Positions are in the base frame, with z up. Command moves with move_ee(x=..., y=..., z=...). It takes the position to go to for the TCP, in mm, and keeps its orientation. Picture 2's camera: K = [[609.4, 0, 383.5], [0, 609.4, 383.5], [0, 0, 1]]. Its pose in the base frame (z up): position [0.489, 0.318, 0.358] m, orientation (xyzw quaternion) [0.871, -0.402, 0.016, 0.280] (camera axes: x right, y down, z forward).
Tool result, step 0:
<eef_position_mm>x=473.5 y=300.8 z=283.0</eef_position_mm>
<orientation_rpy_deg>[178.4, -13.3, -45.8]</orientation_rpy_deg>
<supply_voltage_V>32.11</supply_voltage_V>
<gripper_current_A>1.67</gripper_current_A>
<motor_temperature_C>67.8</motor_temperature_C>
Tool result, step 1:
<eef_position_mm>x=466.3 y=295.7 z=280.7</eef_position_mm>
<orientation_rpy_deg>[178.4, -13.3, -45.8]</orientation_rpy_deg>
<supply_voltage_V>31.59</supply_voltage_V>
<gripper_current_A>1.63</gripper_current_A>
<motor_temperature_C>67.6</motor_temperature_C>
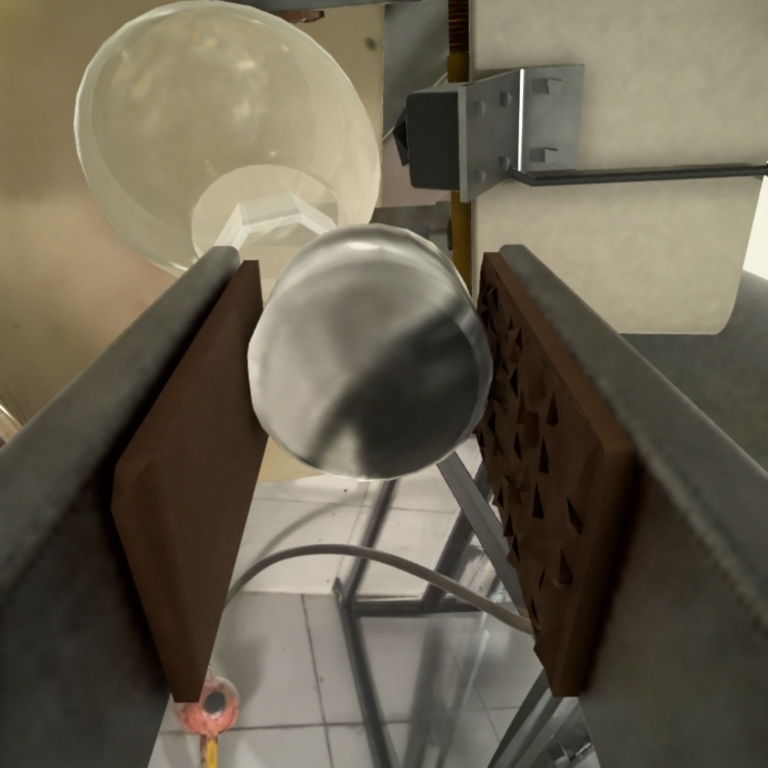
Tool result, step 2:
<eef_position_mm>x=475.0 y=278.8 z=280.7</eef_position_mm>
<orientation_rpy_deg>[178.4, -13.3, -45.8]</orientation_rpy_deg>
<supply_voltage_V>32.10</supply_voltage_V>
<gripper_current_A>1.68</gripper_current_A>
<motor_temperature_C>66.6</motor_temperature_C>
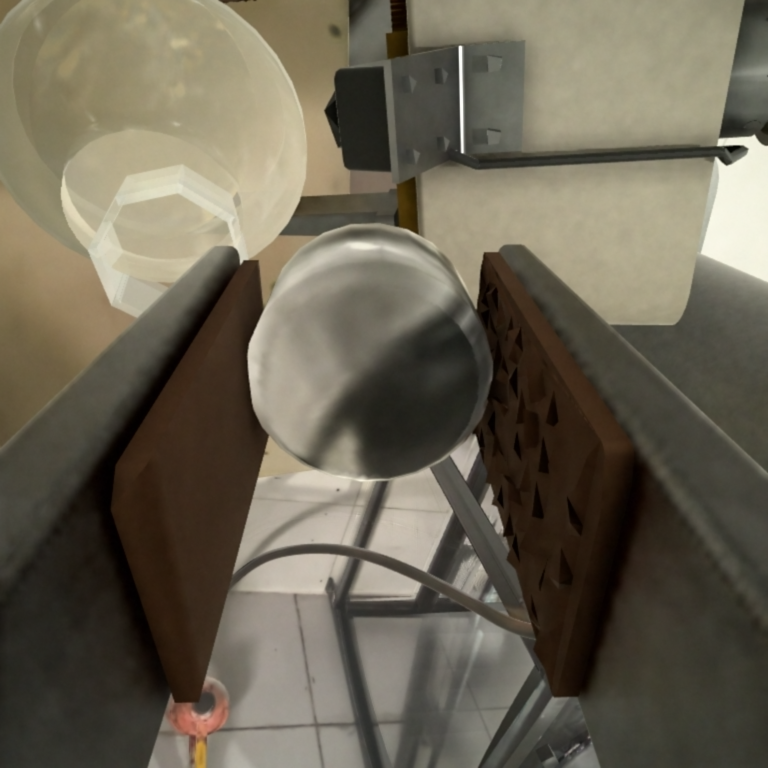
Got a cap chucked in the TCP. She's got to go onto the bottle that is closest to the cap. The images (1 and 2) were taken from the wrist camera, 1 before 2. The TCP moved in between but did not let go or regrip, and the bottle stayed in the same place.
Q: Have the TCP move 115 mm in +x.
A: move_ee(x=590.0, y=278.8, z=280.7)
